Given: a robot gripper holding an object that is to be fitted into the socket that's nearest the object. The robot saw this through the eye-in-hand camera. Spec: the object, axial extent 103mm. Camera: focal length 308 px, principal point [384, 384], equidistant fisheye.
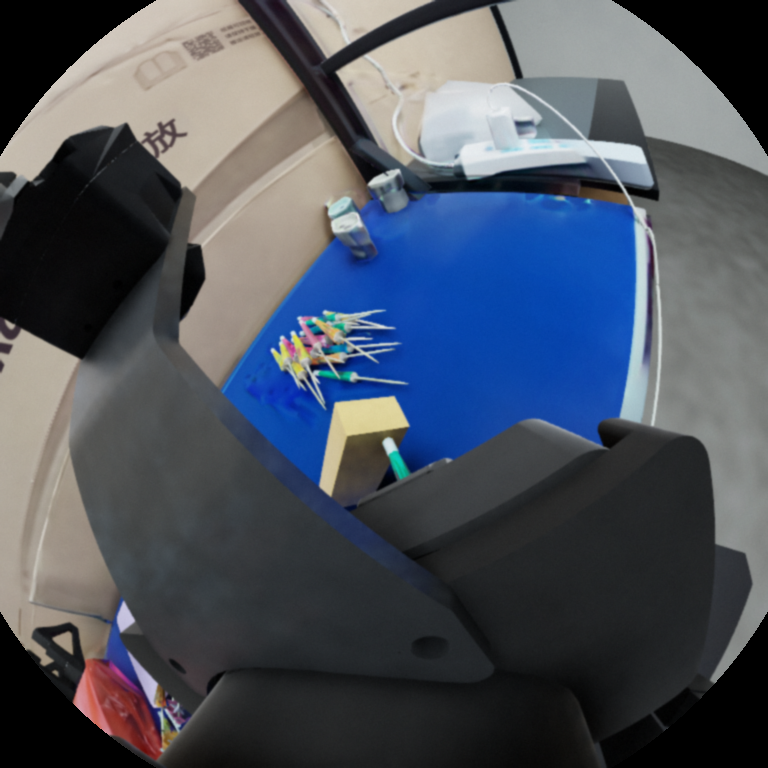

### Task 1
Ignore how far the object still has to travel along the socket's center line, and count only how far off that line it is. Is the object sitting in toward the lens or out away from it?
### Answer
in

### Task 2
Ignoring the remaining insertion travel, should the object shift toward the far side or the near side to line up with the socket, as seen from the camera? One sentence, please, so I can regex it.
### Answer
It should shift toward the far side.
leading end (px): [386, 439]
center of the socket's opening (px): [386, 441]
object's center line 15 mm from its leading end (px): [399, 466]
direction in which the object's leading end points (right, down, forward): [-0.37, -0.73, 0.58]
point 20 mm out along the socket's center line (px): [402, 475]
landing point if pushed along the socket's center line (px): [385, 436]
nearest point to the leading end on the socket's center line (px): [388, 444]
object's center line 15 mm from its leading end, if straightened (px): [398, 466]
